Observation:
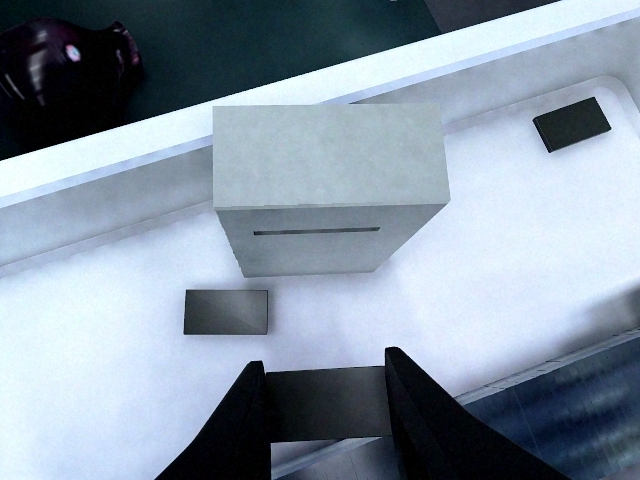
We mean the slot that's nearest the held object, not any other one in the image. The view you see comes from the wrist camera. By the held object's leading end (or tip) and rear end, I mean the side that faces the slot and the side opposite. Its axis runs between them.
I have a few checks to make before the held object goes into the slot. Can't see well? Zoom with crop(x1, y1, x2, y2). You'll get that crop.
crop(160, 180, 460, 480)
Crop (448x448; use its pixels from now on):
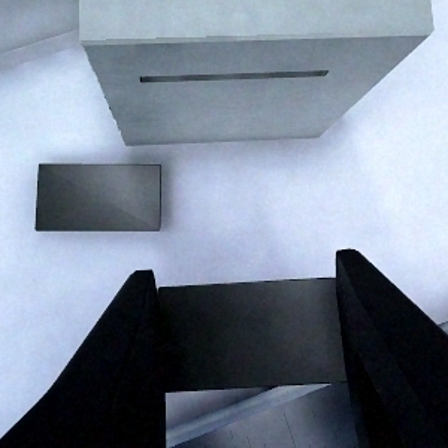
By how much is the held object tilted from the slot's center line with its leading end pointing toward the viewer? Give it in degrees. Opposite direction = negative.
-1
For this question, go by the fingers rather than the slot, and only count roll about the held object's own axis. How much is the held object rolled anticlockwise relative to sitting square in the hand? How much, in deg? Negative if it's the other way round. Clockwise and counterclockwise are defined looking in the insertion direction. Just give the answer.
1
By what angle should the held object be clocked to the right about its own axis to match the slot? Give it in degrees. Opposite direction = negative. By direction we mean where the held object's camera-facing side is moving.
5
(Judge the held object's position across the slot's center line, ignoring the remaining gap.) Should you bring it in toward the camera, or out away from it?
In toward the camera
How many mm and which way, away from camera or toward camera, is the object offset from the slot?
6 mm away from the camera.
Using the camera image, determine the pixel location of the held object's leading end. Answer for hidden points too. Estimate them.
[248, 281]
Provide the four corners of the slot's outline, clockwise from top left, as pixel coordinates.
[139, 76], [329, 70], [325, 76], [140, 82]
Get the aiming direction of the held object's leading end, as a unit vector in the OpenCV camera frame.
[-0.06, -0.97, 0.24]
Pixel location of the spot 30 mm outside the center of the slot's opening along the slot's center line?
[245, 275]
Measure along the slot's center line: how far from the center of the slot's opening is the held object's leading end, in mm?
31 mm
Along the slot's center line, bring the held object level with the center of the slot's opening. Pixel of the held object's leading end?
[237, 85]
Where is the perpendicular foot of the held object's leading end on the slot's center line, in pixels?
[246, 283]
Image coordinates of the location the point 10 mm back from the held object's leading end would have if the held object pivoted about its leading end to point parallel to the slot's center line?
[252, 350]
